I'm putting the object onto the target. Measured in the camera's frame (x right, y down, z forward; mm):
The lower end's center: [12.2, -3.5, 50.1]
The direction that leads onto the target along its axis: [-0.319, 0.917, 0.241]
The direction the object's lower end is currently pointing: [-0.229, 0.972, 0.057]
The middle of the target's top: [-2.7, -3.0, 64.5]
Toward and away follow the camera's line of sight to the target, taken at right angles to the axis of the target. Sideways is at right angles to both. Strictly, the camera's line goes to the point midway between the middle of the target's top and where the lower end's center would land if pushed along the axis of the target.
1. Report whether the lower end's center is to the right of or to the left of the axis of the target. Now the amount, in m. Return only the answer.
Right, 0.015 m

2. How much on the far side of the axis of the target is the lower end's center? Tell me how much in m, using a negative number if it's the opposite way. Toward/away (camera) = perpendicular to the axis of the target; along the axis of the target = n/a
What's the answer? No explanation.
-0.012

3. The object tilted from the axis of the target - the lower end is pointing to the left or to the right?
Right

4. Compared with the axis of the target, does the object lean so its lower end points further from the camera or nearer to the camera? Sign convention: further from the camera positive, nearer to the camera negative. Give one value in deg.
-10
